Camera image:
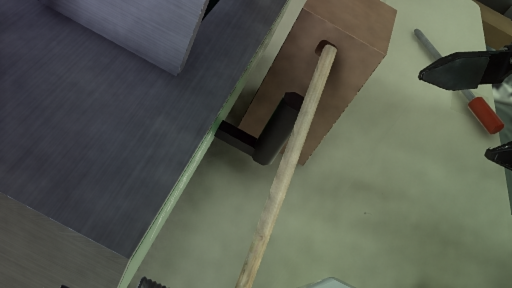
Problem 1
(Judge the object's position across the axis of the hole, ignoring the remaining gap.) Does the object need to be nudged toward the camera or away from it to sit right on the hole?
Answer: Away from it
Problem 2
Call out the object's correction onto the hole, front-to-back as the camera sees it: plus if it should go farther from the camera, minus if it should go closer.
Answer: +4 mm
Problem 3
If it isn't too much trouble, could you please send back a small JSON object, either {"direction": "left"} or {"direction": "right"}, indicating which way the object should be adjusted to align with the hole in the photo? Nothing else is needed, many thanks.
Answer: {"direction": "left"}
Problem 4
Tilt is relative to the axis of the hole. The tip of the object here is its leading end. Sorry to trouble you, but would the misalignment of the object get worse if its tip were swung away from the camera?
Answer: No
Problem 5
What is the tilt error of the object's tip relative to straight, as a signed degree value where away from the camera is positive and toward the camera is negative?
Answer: -12°
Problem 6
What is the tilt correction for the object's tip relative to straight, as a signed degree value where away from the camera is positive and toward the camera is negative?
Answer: +12°
